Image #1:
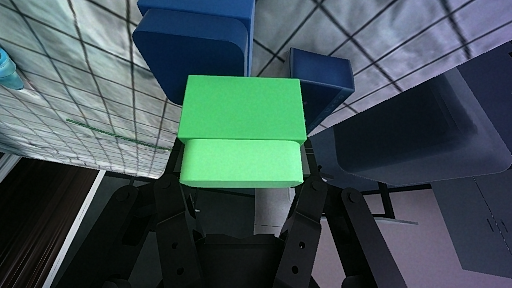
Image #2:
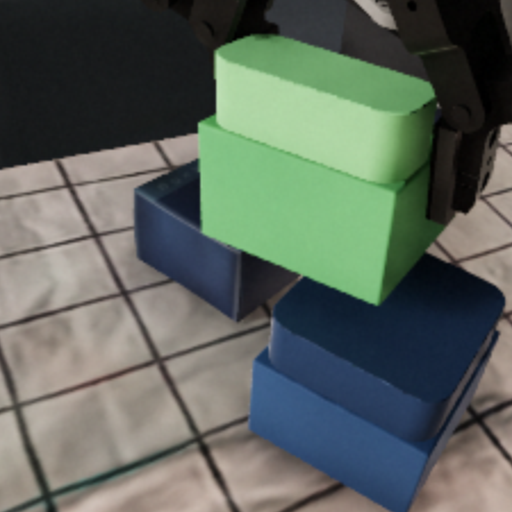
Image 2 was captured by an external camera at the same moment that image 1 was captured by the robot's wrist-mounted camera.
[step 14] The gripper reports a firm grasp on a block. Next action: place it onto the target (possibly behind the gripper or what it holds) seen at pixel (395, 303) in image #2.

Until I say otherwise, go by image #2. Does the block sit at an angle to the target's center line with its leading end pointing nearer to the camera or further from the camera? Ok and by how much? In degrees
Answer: nearer, 6 degrees
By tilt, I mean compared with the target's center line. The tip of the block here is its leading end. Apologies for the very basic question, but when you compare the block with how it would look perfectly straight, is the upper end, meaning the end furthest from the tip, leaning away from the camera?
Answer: Yes
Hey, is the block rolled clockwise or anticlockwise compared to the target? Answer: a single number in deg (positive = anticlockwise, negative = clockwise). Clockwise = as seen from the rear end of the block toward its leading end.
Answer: 1
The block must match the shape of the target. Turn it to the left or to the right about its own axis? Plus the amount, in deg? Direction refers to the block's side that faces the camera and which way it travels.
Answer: left, 1 degree
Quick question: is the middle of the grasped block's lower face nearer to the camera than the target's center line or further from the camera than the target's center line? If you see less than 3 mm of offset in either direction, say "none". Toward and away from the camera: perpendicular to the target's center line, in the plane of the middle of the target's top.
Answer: further
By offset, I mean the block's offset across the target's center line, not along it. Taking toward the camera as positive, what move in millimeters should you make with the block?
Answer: 25.3 mm
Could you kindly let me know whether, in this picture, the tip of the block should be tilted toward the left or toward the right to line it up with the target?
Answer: The tip should be tilted toward the left.
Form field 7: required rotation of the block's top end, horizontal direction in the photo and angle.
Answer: Right, 3°
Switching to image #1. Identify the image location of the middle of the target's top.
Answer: [199, 81]
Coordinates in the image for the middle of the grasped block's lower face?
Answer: [245, 107]
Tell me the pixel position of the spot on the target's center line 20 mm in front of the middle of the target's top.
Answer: [191, 105]
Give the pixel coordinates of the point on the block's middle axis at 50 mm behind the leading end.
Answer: [243, 176]
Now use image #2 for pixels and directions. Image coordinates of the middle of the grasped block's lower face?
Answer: [337, 224]
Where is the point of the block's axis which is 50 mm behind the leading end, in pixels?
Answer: [352, 79]
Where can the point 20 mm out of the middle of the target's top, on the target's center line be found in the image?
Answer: [408, 256]
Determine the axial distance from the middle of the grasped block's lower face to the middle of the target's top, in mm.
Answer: 6.4 mm
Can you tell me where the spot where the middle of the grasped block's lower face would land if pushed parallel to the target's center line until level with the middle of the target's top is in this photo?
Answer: [334, 238]
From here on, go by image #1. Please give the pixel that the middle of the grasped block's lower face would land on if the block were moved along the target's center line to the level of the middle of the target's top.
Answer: [246, 101]
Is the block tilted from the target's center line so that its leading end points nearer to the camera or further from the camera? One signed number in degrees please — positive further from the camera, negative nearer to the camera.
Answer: -3
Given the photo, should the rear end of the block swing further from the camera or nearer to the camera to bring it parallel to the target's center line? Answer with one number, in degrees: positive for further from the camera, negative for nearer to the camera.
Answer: -3
